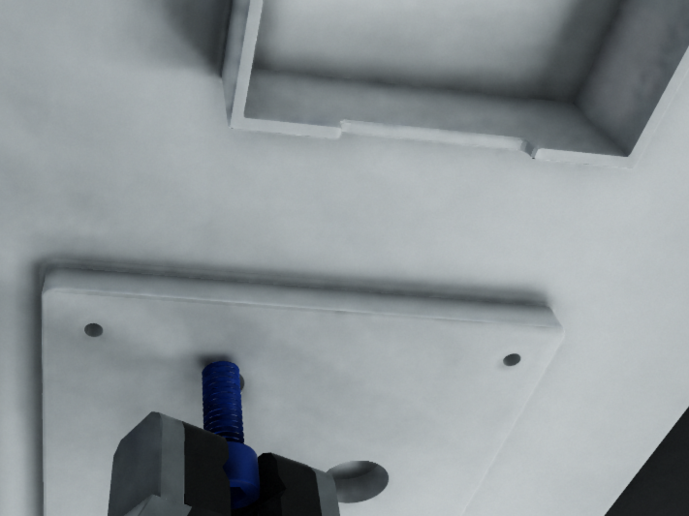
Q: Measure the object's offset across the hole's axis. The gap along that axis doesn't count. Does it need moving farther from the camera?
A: Yes.

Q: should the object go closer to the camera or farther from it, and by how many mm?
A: farther from the camera, 6 mm

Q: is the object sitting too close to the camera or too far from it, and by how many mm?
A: too close to the camera, 6 mm

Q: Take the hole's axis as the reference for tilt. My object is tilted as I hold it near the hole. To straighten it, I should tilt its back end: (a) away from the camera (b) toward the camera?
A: b

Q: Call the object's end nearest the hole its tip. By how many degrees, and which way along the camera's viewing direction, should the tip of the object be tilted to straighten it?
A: 9° away from the camera

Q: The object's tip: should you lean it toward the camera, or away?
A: away
